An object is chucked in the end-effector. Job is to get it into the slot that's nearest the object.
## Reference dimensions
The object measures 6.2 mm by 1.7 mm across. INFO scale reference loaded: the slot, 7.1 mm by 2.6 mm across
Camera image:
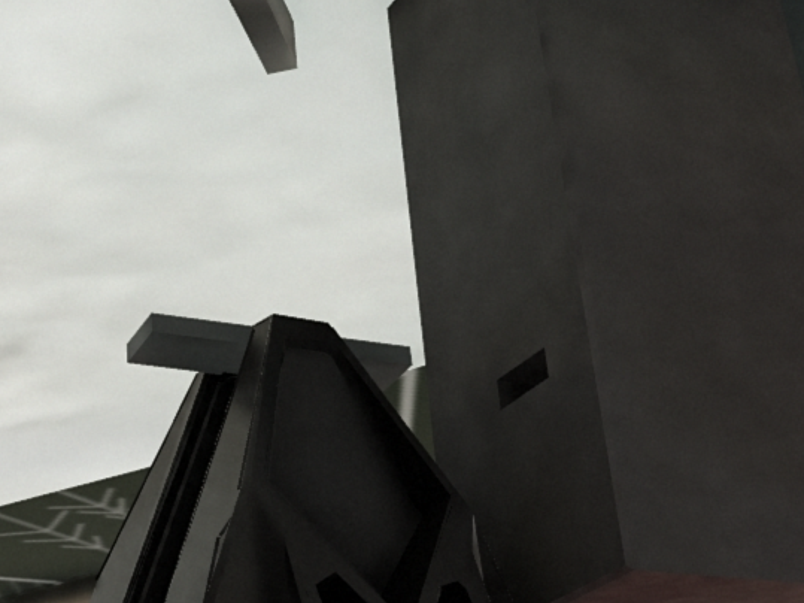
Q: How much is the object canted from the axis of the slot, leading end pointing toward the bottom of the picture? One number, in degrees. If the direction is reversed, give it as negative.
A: -1
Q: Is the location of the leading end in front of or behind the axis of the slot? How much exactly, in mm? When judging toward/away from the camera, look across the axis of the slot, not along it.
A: 10 mm behind
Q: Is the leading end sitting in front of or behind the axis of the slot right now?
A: Behind
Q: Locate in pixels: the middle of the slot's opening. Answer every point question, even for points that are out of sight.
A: (522, 378)
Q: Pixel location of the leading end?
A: (396, 370)
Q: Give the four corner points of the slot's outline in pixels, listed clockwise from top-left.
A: (496, 380), (544, 346), (548, 377), (500, 410)
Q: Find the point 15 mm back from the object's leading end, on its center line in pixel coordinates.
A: (234, 351)
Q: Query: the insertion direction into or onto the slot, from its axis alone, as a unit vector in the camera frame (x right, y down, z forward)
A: [0.88, 0.19, 0.44]
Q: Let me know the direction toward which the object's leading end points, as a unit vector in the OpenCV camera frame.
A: [0.87, 0.18, 0.46]
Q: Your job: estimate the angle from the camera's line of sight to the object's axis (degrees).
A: 60
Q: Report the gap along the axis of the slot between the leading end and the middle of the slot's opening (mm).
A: 6
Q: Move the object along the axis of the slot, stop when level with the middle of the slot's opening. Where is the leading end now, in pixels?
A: (454, 378)
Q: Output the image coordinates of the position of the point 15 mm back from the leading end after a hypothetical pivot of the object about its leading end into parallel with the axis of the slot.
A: (234, 349)
